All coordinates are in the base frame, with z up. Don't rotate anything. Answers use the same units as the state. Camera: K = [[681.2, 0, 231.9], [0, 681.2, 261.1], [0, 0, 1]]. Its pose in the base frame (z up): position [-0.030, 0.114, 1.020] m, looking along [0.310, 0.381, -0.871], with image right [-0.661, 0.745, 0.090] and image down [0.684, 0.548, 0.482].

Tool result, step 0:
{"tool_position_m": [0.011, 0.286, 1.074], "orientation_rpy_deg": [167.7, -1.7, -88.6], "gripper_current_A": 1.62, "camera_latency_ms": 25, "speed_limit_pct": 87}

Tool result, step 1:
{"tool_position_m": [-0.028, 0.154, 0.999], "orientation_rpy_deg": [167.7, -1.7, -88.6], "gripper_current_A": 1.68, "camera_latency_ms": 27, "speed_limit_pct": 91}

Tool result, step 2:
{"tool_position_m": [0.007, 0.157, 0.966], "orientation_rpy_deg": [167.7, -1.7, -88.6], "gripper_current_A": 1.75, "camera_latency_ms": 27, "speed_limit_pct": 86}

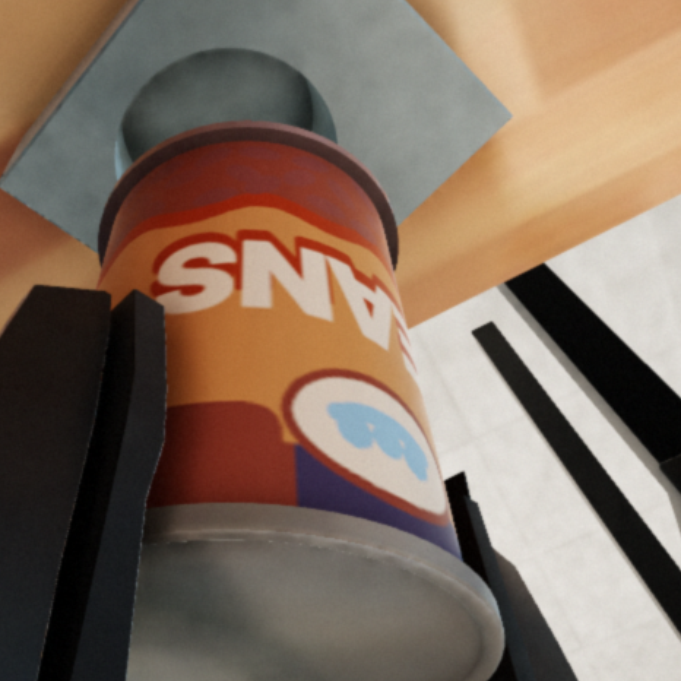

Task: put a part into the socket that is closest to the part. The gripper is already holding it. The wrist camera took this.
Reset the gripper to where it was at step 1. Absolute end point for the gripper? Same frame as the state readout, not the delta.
[-0.028, 0.154, 0.999]
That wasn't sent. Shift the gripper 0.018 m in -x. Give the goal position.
[-0.011, 0.157, 0.966]
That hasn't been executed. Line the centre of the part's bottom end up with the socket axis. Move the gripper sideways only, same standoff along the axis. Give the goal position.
[0.007, 0.158, 0.966]
